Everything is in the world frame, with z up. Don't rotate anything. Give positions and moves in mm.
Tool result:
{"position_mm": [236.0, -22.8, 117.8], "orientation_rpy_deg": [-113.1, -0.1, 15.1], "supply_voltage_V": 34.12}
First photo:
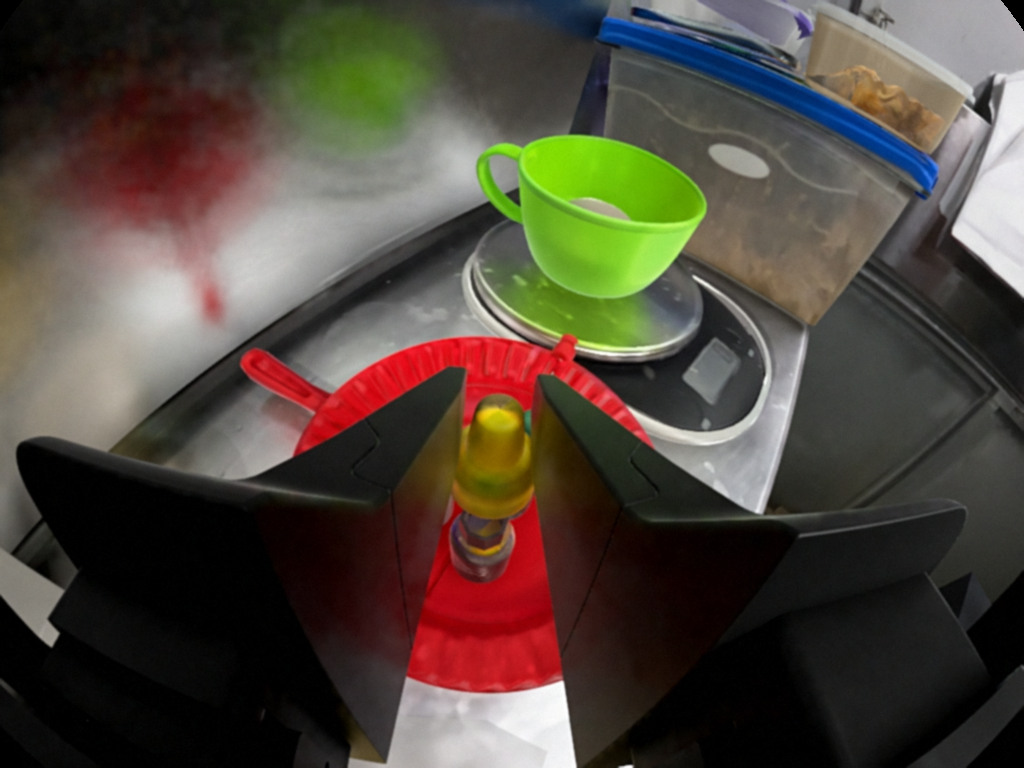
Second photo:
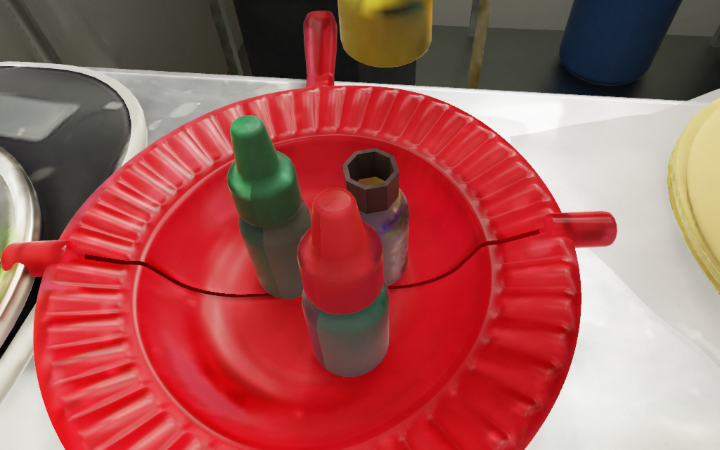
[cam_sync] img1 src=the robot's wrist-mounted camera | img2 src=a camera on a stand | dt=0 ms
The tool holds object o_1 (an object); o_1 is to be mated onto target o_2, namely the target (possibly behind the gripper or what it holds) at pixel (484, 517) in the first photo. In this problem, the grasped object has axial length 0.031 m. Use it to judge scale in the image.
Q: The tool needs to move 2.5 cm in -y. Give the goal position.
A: [236.0, -47.8, 117.8]
